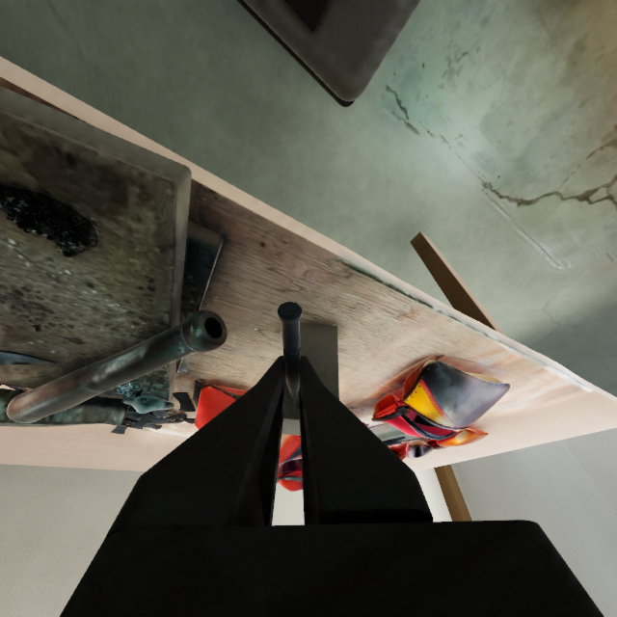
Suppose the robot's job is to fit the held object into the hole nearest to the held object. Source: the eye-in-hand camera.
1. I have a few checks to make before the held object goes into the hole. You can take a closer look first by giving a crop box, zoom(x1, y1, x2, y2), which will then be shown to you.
zoom(220, 330, 320, 430)
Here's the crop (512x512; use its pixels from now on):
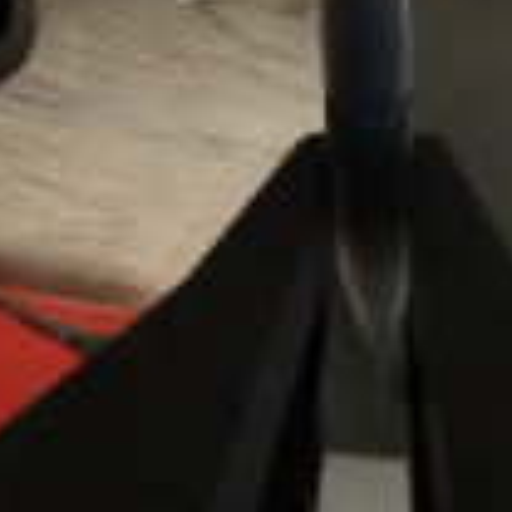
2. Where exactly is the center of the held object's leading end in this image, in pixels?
(380, 339)
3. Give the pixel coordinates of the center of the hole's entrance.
(413, 369)
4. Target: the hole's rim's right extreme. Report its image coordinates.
(449, 370)
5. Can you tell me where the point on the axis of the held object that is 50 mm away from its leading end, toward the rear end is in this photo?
(369, 110)
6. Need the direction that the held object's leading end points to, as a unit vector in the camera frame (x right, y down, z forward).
[-0.02, 0.69, 0.72]
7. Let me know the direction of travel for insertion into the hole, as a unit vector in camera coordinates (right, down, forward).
[-0.05, 0.70, 0.72]
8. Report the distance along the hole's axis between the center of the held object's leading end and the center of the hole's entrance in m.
0.0096 m
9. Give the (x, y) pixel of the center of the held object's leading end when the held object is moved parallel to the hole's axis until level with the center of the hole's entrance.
(379, 371)
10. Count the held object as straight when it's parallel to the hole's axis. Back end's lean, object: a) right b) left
b
